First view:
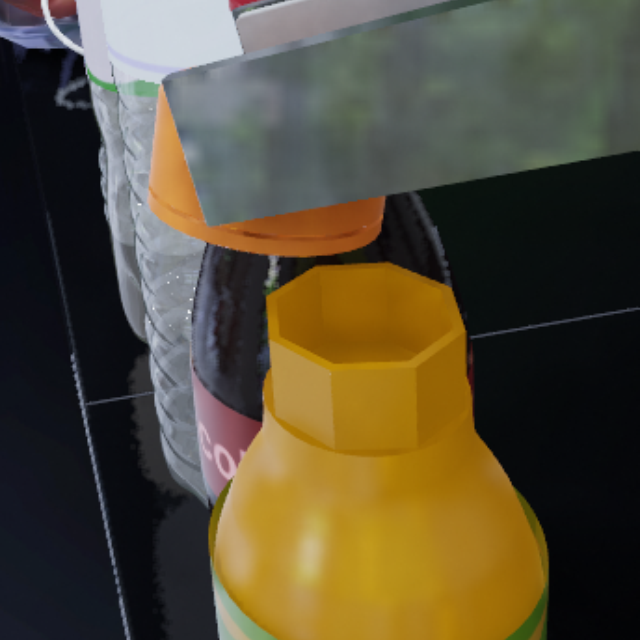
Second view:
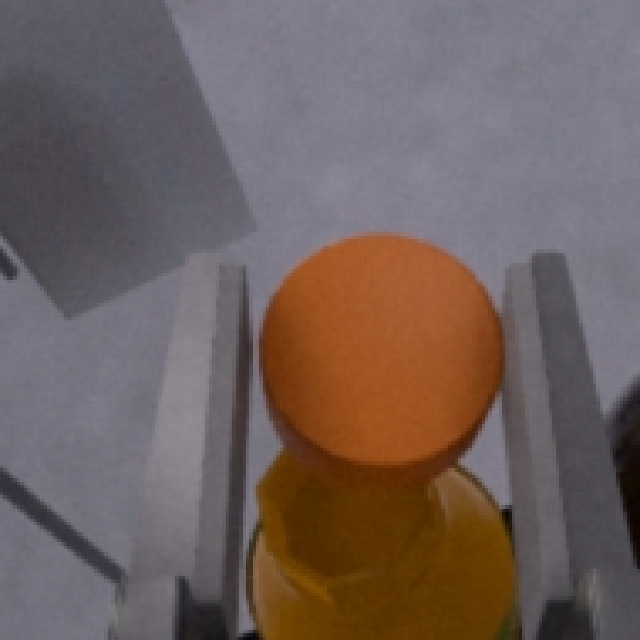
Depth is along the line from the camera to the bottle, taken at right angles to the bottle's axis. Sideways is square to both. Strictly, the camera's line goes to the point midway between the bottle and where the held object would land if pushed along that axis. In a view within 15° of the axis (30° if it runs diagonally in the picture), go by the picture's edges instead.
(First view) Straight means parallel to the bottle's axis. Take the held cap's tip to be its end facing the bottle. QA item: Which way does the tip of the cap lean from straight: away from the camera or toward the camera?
The tip leans 8° toward the camera.

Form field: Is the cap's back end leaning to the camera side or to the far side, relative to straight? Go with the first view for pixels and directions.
The back end leans 8° to the far side.

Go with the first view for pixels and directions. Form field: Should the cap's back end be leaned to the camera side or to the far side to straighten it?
The back end should be leaned 8° to the camera side.

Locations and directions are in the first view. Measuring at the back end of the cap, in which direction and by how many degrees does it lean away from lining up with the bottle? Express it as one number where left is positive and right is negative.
-10°

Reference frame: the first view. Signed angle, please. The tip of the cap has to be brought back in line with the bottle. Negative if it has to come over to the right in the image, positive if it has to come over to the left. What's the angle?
-10°

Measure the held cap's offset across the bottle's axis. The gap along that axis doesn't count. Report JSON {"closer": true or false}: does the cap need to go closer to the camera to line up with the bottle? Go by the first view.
{"closer": true}

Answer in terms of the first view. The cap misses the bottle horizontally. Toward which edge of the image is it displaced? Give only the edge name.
left

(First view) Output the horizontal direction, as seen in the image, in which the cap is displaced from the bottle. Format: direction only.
left

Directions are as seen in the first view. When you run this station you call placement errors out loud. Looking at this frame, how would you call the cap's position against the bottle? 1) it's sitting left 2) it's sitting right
1
